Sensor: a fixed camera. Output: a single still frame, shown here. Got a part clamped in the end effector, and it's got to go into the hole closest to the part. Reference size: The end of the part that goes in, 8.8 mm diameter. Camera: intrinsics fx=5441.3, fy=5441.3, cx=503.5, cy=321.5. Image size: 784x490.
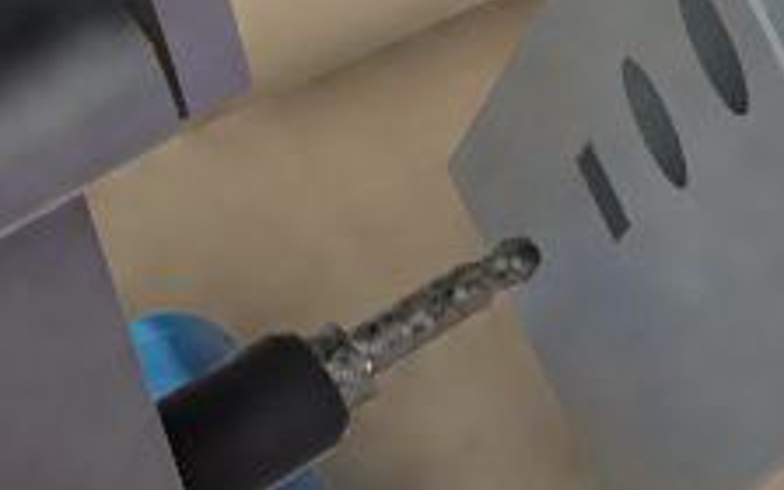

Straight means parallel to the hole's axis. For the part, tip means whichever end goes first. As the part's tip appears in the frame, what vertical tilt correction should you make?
Tip tilted down
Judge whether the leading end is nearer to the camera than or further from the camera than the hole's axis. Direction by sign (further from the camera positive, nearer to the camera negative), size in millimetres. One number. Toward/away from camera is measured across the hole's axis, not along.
4
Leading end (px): [535, 246]
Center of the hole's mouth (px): [654, 123]
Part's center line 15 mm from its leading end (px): [347, 363]
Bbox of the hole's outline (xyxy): [621, 57, 687, 189]
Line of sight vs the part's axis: 76°
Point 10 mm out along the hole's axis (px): [519, 183]
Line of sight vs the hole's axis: 76°
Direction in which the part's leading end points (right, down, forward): [0.83, -0.51, 0.22]
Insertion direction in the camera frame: [0.89, -0.40, 0.20]
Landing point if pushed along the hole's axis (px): [668, 187]
